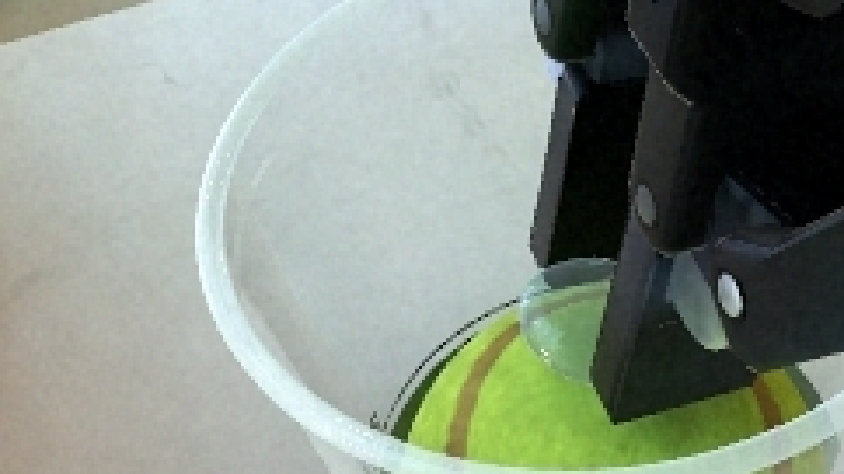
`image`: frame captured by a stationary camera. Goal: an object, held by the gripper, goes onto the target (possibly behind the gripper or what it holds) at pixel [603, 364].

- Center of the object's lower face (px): (590, 333)
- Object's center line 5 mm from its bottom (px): (598, 309)
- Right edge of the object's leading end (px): (661, 341)
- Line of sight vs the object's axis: 42°
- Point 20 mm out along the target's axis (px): (596, 265)
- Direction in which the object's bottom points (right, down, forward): [-0.25, 0.75, 0.61]
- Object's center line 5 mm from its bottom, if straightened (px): (588, 309)
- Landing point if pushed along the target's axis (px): (592, 363)
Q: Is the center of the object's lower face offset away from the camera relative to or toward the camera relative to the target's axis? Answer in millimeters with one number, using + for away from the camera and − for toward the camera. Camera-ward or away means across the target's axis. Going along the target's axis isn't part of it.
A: 0.4
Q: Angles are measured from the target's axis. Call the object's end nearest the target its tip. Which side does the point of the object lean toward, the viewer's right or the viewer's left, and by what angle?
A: The viewer's left, 17°
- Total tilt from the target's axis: 17°
